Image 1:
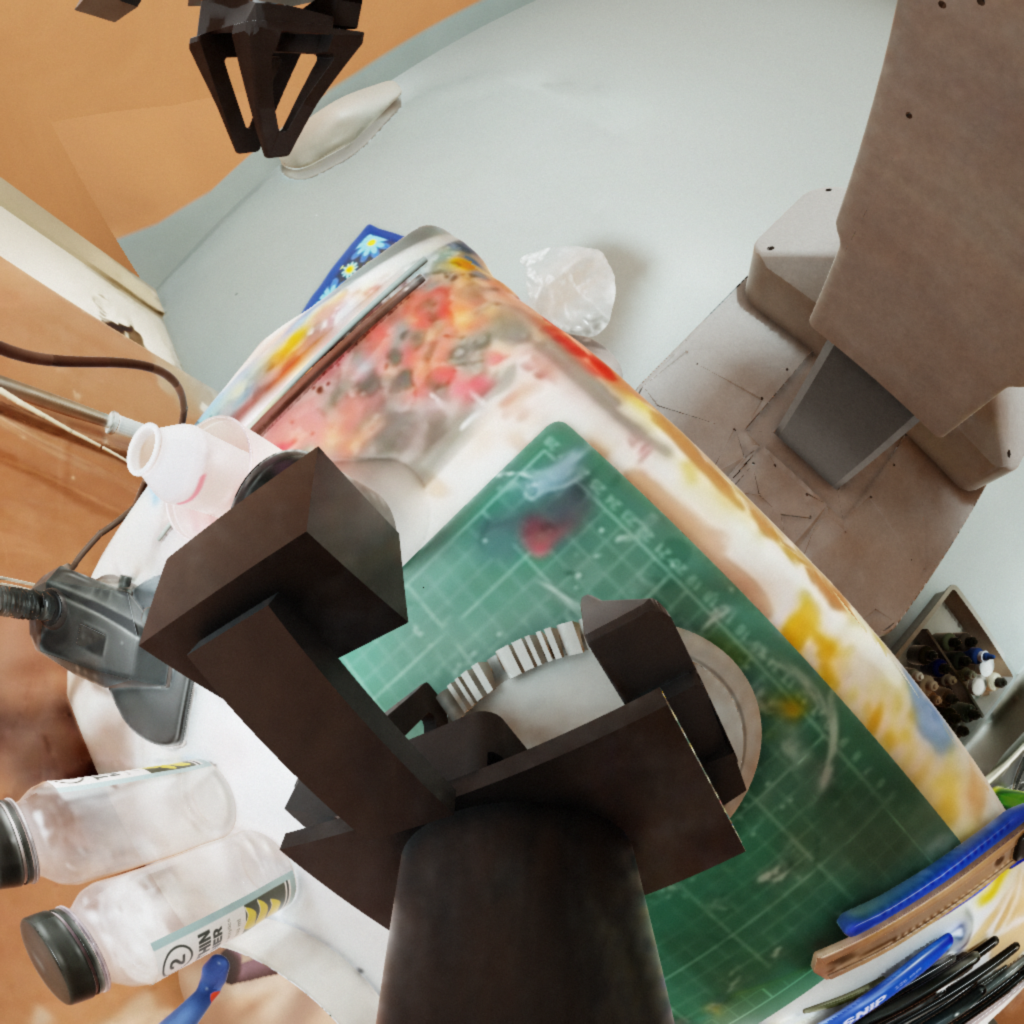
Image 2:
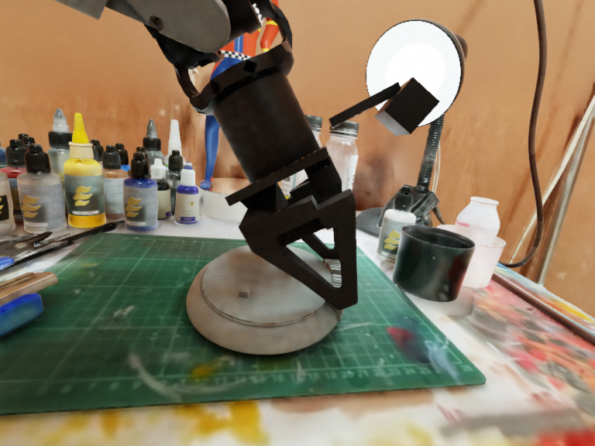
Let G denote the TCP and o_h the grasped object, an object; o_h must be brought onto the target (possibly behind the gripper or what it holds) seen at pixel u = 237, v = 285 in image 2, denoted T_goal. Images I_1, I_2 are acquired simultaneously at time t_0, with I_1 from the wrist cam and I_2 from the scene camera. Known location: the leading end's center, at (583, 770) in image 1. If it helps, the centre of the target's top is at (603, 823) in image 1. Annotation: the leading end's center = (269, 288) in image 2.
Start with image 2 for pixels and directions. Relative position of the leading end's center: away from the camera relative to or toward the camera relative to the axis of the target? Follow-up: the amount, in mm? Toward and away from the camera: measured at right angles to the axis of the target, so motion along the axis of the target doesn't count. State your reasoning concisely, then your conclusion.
Image 2: leading end at (269, 288), target at (237, 285)
Image 1: leading end at (583, 770), target at (603, 823)
Let g be the gap along the axis, d the offset away from image 2's camera, and s the offset to the right in image 2
s ≈ 26.0 mm
In image 2 it looks -1.4 mm out along the axis: 0.87 g + 0.49 d - 0.03 s = -1.4
In image 1 it looks -13.4 mm across the axis (right is positive): -0.67 d - 0.74 s = -13.4
Solving: g = 4.2 mm, d = -8.7 mm
Final answer: toward, 8.7 mm
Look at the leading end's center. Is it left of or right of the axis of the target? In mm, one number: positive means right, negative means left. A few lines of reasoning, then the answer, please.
Leading end at (269, 288), target at (237, 285)
Gap along the axis ≈ 4.1 mm
Pushed straight on, it lands at (269, 292)
Its miss has a component of 31.7 px right
Scale that way ≈ 1.22 px/mm
Offset = 31.7 / 1.22 = 26.0 mm
Final answer: +26.0
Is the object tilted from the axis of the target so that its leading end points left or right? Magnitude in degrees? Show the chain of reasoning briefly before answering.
Leading end at (269, 288)
10 mm back along its center line: (270, 277)
If it were straight, that would be at (270, 277)
The difference has a component of 0.0 px left
At about 1.24 px/mm, that's 0.0 / 1.24 = 0.0 mm
Its back end leans asin(0.0 / 10) = 0° that way
Final answer: 0°
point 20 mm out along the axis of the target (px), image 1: (599, 840)
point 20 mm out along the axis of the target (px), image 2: (239, 263)
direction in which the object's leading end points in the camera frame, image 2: [-0.12, 0.95, 0.27]
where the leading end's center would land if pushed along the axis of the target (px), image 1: (584, 767)
